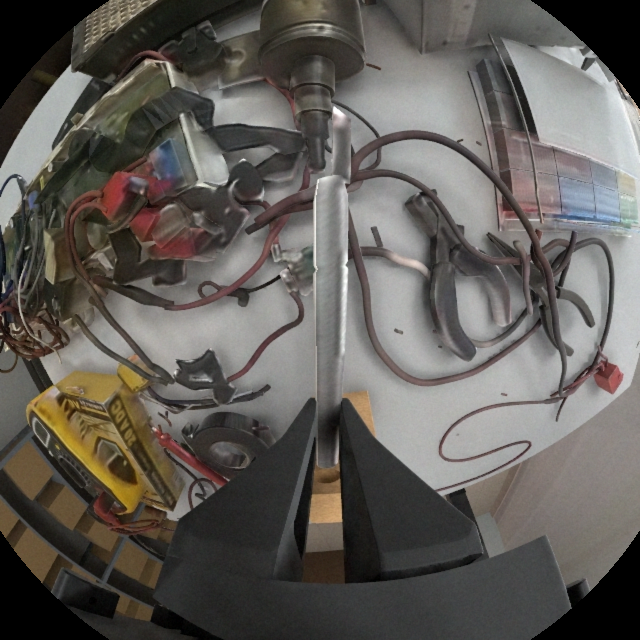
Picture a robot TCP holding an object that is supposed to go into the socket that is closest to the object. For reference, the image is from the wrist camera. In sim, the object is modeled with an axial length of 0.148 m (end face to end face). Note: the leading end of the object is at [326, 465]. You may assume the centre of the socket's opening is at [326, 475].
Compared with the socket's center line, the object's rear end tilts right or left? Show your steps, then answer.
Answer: Leading end at [326, 465]
50 mm back along its center line: [328, 395]
If it were straight, that would be at [309, 388]
The difference has a component of 16.4 px right
At about 2.54 px/mm, that's 16.4 / 2.54 = 6.5 mm
Its rear end leans asin(6.5 / 50) = 7° that way, so its leading end points left
Answer: Right
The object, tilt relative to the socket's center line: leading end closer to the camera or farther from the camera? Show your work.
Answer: Leading end at [326, 465]
50 mm back along its center line: [328, 395]
If it were straight, that would be at [309, 388]
The difference has a component of 8.4 px closer to the camera
At about 1.44 px/mm, that's 8.4 / 1.44 = 5.8 mm
Its rear end leans asin(5.8 / 50) = 7° that way, so its leading end points farther from the camera
Answer: Farther
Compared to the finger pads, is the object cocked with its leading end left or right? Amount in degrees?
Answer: 0 deg
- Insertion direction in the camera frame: [0.15, 0.93, 0.34]
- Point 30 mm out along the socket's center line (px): [317, 438]
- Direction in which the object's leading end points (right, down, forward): [0.00, 0.90, 0.43]
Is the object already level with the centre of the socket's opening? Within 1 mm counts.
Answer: No
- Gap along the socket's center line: 6.5 mm
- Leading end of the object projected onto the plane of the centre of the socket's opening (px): [328, 472]
